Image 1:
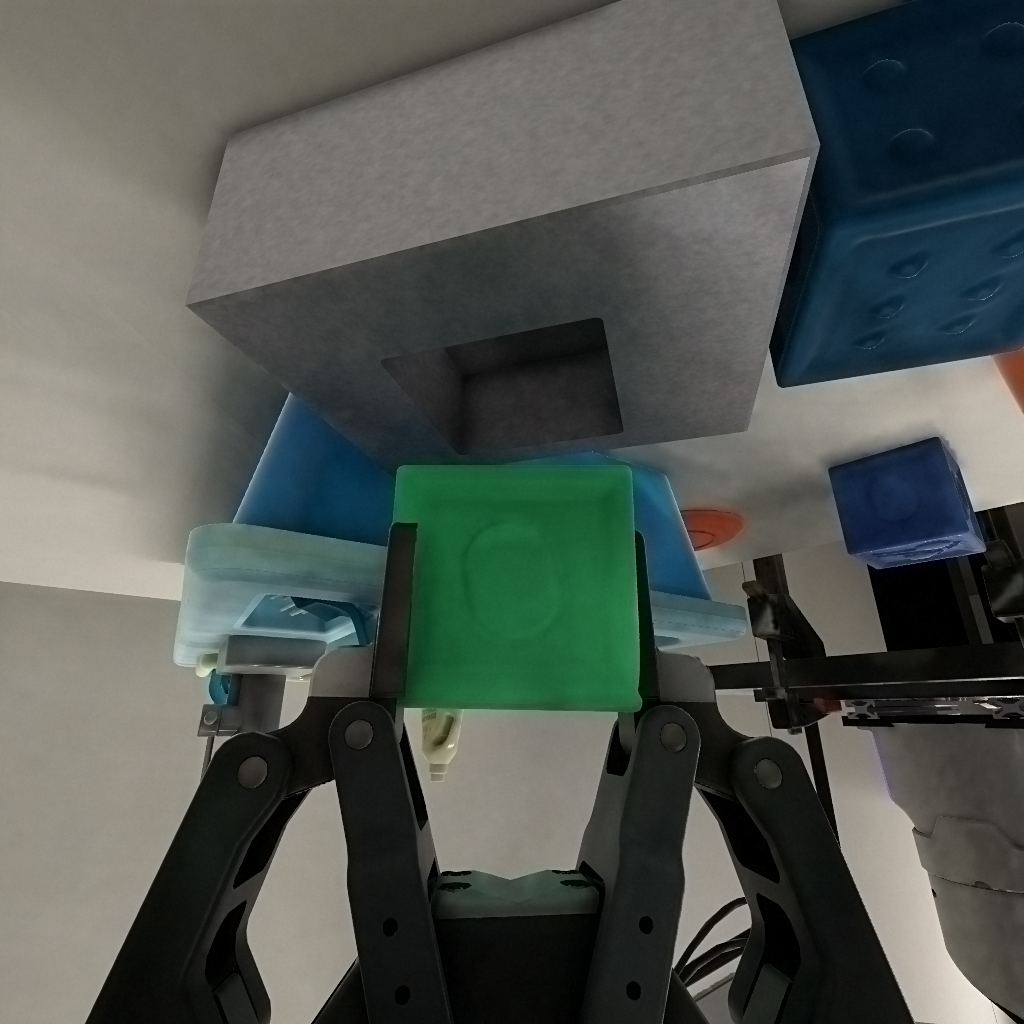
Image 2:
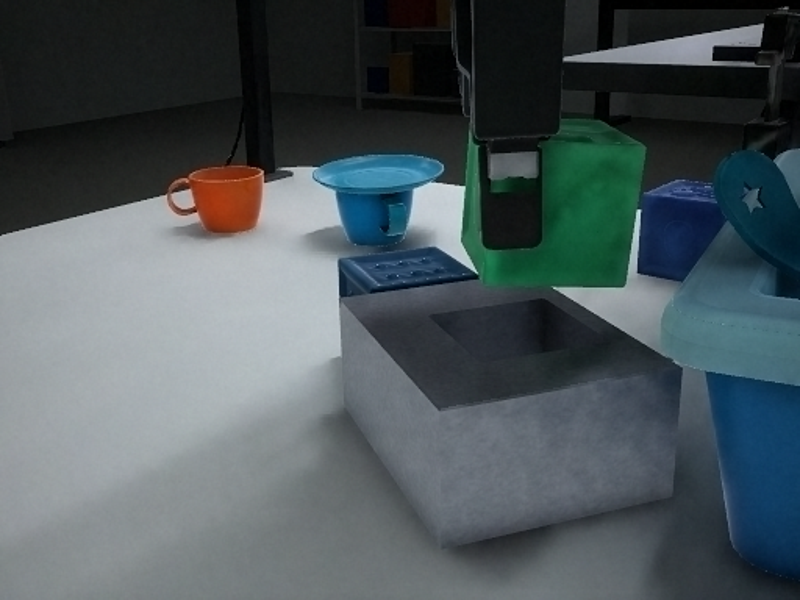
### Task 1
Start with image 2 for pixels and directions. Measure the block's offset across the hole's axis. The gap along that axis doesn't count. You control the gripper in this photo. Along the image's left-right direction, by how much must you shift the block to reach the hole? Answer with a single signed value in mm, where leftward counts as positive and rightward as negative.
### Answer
+8.6 mm

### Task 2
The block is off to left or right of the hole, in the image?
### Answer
Right

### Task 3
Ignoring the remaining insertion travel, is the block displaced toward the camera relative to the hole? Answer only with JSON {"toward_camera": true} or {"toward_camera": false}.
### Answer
{"toward_camera": false}

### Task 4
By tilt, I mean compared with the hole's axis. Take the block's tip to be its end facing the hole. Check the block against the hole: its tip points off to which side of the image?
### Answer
Left

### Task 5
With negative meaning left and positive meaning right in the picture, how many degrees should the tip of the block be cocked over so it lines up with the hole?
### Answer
4°

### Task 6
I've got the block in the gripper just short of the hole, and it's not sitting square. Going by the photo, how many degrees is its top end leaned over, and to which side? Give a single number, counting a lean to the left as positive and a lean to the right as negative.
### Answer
-4°
